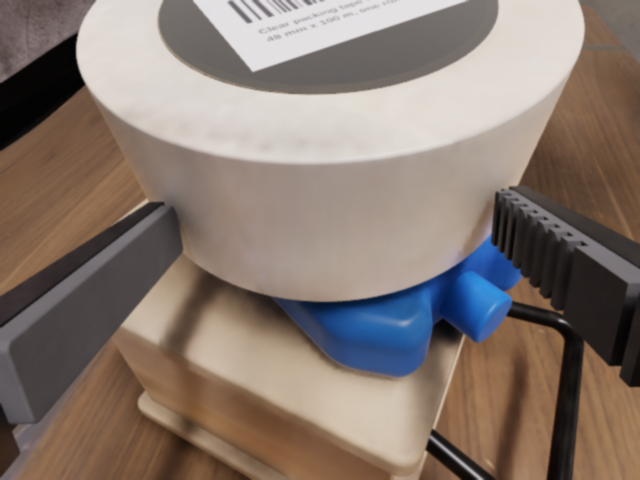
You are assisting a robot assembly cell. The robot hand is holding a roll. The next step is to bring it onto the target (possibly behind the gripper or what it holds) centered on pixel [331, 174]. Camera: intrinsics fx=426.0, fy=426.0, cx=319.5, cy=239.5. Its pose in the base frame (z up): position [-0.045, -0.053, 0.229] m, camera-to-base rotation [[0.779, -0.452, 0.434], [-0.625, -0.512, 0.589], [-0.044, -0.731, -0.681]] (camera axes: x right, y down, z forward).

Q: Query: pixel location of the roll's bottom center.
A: [330, 147]
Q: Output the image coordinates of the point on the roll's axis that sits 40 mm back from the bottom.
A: [326, 29]
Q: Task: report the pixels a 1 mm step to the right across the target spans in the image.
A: 2.7
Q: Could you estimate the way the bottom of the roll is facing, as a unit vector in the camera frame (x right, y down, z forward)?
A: [0.04, 0.60, 0.80]
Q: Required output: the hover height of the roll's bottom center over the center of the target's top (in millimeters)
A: 15.1 mm
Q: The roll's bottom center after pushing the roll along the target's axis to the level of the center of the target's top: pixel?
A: [331, 184]
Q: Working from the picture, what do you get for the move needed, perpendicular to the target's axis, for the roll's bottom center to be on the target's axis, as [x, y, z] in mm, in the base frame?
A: [4.1, 4.8, 0.0]
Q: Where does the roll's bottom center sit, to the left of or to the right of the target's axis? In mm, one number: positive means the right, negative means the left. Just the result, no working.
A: -0.2
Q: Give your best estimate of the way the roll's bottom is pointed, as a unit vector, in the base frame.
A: [0.11, 0.14, -0.98]
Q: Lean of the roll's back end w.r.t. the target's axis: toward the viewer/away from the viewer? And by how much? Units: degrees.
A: toward, 10°
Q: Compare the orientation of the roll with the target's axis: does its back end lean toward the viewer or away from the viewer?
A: toward
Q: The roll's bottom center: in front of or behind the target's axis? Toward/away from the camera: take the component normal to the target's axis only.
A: in front
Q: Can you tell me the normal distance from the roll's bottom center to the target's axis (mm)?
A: 6.3 mm
